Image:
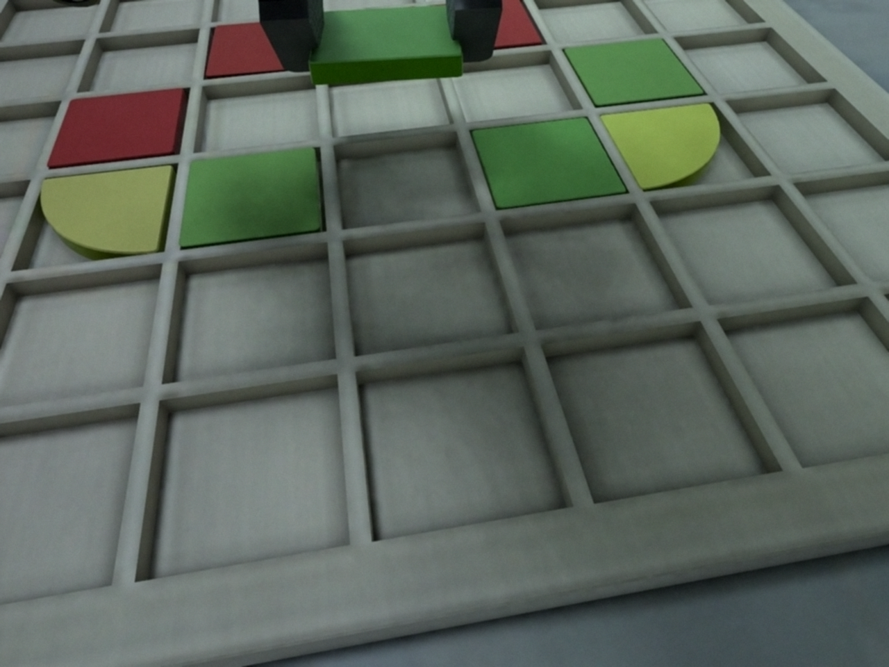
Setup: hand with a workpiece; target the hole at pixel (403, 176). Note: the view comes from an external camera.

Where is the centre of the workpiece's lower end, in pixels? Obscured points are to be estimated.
[387, 52]
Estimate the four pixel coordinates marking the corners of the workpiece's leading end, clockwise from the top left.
[322, 31], [451, 24], [463, 76], [311, 85]
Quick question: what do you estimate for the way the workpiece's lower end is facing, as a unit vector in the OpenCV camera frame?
[0.03, 0.71, 0.70]
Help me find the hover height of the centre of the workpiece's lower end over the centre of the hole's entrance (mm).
20.2 mm
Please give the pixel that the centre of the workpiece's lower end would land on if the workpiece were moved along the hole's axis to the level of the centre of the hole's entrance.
[396, 146]
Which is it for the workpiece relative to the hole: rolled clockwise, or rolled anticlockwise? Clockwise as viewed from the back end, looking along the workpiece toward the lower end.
clockwise
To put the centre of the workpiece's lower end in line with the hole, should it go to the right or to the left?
right
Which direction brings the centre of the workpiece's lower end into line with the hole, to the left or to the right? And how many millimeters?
right, 0.9 mm
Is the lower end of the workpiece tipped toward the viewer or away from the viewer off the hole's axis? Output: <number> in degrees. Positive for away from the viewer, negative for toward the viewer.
-7
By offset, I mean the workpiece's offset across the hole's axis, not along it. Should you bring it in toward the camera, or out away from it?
In toward the camera
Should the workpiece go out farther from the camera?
No
